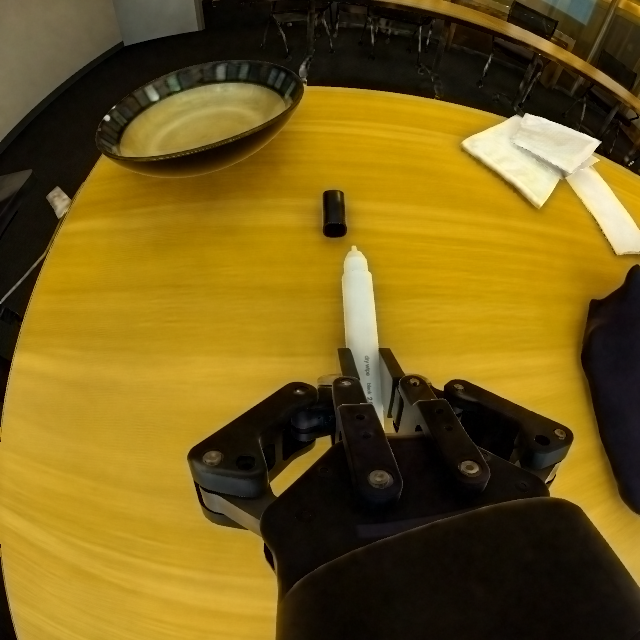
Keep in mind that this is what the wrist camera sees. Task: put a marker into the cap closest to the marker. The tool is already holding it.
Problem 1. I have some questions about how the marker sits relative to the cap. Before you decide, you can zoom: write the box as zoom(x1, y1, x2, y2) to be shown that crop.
zoom(290, 160, 440, 310)
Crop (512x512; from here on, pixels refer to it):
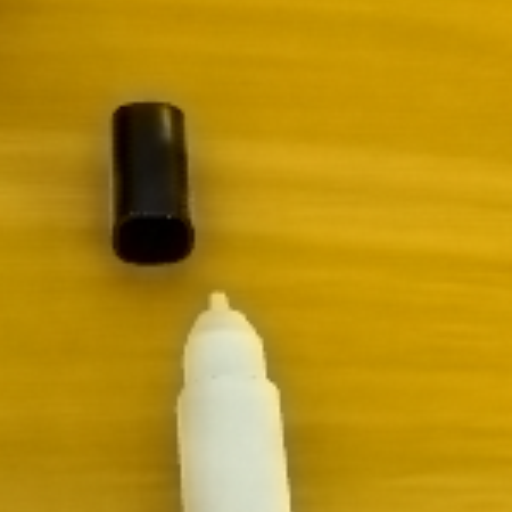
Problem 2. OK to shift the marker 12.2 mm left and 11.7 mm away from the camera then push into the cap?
Yes. It's already straight, so go ahead.
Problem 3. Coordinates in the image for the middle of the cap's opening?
(153, 239)
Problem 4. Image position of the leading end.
(217, 294)
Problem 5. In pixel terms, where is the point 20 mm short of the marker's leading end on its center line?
(225, 380)
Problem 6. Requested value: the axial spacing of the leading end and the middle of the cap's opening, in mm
24.9
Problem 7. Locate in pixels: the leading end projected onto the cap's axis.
(157, 333)
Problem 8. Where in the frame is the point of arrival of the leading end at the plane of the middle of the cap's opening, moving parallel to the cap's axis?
(208, 199)
